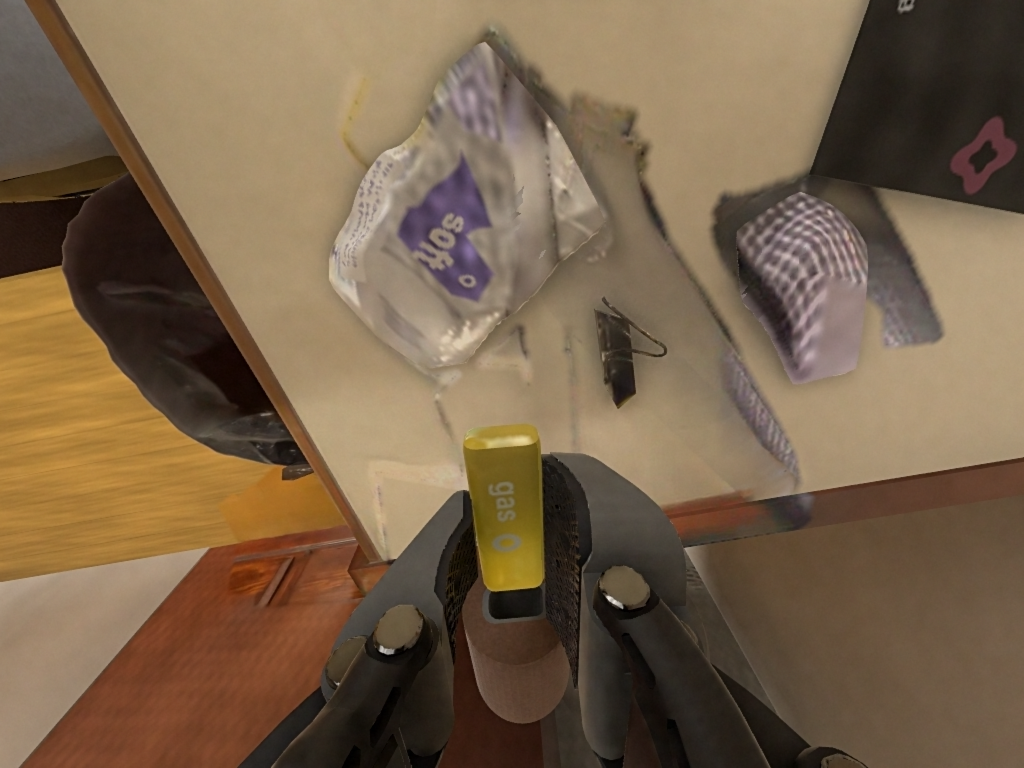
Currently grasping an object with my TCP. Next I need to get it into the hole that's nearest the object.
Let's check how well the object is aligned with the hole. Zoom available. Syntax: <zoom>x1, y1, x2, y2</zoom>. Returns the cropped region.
<zoom>380, 380, 690, 690</zoom>
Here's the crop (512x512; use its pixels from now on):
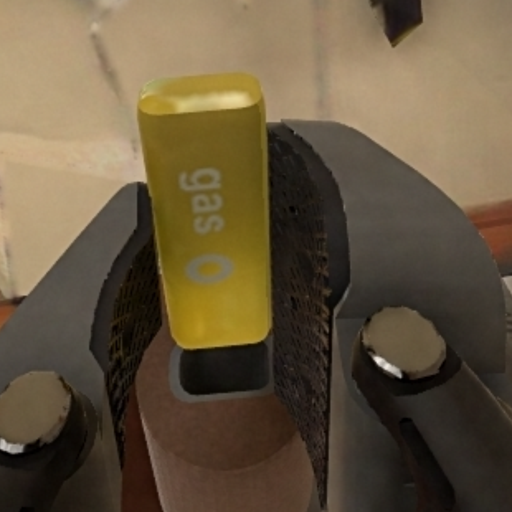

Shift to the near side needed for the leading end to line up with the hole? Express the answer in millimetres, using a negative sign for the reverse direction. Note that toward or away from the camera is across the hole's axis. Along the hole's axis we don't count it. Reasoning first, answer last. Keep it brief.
Leading end at [221, 325], hole at [225, 365]
Gap along the axis ≈ 25.6 mm
Pushed straight in, it lands at [227, 394]
Its miss has a component of 28.9 px to the near side
Scale that way ≈ 4.39 px/mm
Offset = 28.9 / 4.39 = 6.6 mm
Answer: -6.6

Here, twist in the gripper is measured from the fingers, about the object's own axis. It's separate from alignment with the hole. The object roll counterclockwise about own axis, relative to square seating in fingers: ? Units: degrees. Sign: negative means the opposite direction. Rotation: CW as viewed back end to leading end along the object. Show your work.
Across its leading end, its midline runs from [173, 329] to [269, 320]
Square in the fingers, that would run from [173, 329] to [269, 321]
So it's rolled about 0°
Answer: 0

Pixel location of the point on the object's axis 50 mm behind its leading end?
[204, 141]

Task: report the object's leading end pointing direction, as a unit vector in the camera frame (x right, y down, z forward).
[0.06, 0.89, 0.44]

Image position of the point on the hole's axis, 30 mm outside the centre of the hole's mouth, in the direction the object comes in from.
[217, 284]

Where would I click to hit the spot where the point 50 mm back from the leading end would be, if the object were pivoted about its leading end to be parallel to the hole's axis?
[203, 143]
